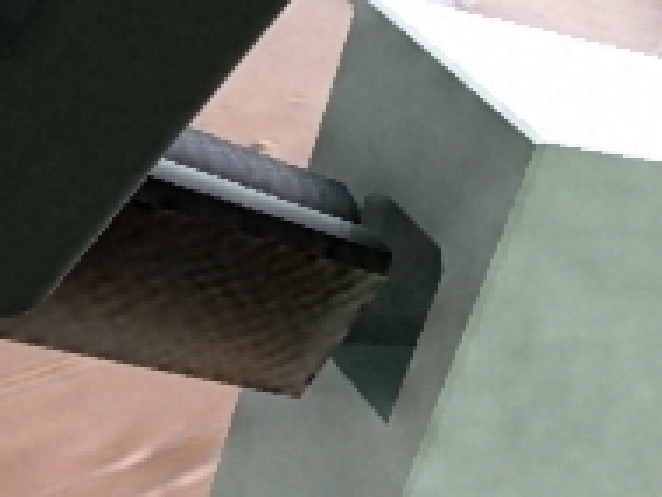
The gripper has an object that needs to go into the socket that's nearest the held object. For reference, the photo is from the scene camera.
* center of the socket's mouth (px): (379, 302)
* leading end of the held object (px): (318, 287)
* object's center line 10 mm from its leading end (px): (186, 246)
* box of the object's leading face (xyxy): [245, 174, 399, 399]
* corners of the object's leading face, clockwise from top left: (338, 174), (399, 264), (298, 399), (245, 308)
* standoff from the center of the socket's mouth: 3.9 mm
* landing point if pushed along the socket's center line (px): (369, 290)
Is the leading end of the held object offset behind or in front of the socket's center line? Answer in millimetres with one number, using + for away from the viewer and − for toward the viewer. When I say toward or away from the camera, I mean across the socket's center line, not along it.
1.3
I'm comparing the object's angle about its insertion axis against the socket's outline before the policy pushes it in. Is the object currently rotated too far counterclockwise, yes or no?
No.
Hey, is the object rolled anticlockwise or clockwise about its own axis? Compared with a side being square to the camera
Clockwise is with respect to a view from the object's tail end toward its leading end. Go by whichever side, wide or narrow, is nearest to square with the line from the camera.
clockwise
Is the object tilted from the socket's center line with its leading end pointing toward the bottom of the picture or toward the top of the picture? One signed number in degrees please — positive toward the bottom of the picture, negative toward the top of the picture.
11
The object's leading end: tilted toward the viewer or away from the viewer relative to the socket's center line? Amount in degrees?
away, 8°
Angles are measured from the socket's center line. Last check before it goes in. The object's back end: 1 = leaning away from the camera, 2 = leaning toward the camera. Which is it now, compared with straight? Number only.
2
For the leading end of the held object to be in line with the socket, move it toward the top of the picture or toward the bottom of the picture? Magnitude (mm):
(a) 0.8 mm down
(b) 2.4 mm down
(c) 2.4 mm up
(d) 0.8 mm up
a
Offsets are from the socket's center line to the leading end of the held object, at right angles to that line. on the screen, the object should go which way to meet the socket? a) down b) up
a
